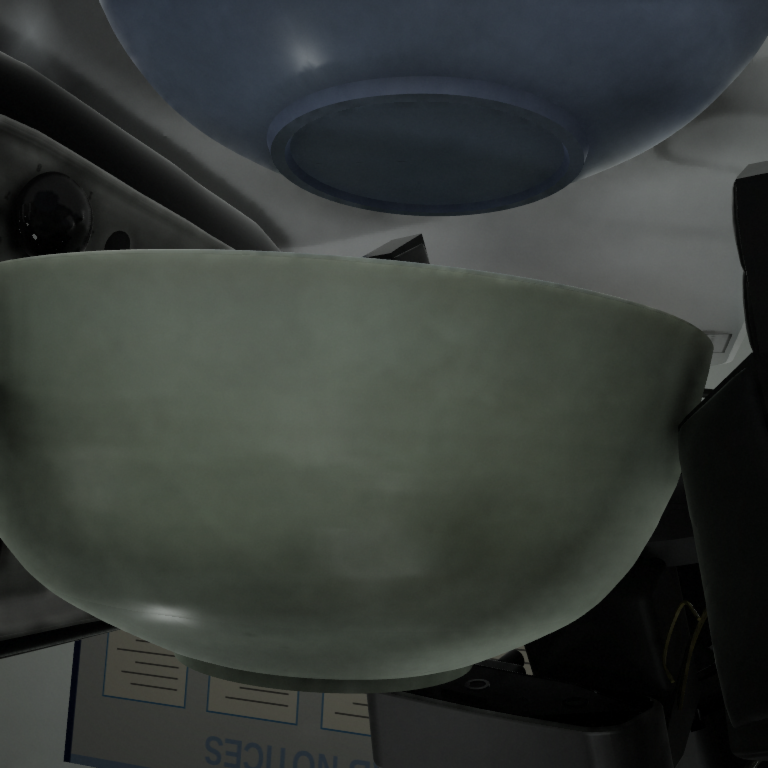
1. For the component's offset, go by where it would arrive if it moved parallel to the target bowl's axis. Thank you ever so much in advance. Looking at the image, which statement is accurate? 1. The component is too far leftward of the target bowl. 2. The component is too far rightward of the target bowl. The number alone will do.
1
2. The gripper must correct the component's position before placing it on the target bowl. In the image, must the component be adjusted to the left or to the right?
To the right
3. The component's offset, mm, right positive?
-13.7 mm
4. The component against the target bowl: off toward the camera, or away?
away
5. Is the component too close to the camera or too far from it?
Too far
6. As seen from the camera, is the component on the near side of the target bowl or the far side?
far
